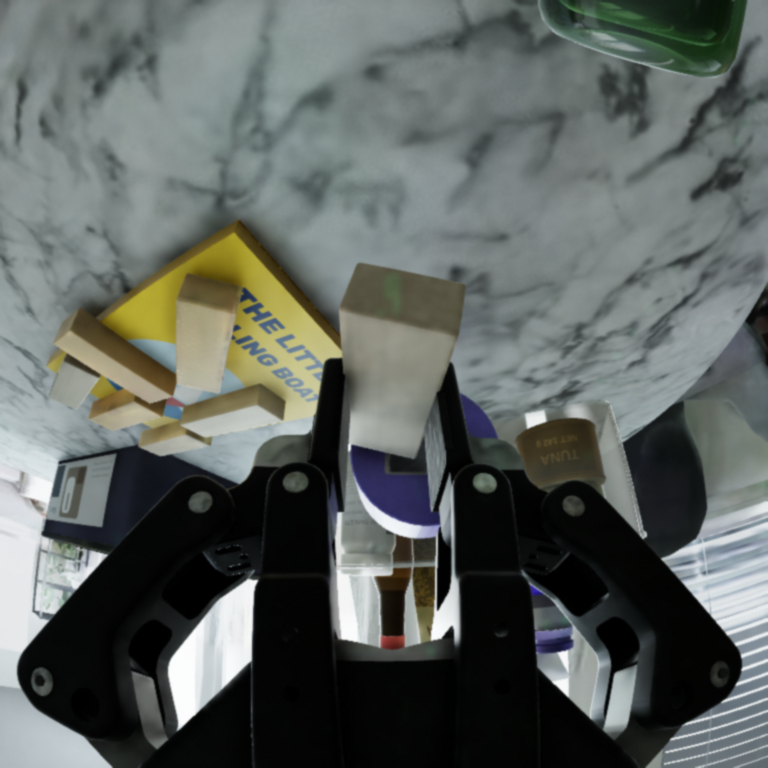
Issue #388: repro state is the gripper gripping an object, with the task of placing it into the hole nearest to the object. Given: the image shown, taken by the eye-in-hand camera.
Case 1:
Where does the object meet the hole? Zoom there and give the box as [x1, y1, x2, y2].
[280, 220, 550, 490]
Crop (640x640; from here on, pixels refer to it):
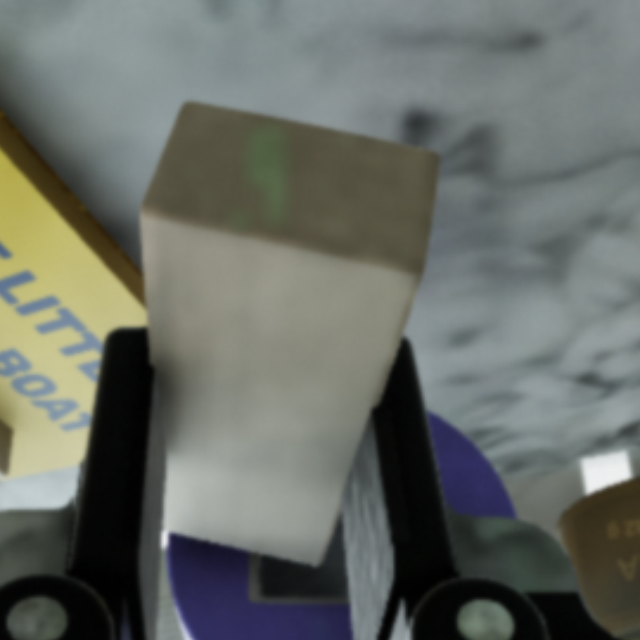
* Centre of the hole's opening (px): (347, 545)
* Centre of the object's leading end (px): (251, 507)
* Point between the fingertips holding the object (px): (256, 384)
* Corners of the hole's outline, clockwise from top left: (260, 492), (431, 494), (437, 597), (258, 596)
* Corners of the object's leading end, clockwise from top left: (186, 448), (338, 483), (320, 568), (162, 531)
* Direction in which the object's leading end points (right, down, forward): [-0.05, 0.50, 0.87]
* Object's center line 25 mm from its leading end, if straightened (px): (251, 435)
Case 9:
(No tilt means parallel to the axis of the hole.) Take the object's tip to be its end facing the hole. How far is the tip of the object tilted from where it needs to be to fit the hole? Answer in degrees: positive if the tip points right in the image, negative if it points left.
-3.2°
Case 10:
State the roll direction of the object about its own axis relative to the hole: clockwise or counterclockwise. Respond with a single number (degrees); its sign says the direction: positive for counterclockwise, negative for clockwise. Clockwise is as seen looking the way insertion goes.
-11.7
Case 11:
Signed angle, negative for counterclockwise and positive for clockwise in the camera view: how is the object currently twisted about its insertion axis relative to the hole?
11.7°
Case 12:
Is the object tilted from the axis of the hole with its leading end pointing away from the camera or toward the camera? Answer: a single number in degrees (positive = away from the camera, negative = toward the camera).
-0.9
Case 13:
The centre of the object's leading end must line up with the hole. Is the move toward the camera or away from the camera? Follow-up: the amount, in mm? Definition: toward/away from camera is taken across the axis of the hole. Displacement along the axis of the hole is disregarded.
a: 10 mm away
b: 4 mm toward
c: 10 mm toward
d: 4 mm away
b
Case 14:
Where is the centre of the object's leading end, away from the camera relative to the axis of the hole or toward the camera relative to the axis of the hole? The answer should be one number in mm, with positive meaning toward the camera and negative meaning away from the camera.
-4
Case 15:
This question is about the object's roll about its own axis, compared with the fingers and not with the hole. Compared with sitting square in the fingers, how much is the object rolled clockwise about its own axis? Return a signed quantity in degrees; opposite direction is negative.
12.6
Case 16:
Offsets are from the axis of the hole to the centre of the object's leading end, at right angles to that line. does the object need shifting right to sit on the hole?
yes
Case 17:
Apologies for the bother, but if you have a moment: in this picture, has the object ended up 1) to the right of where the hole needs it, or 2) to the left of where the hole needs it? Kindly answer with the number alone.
2
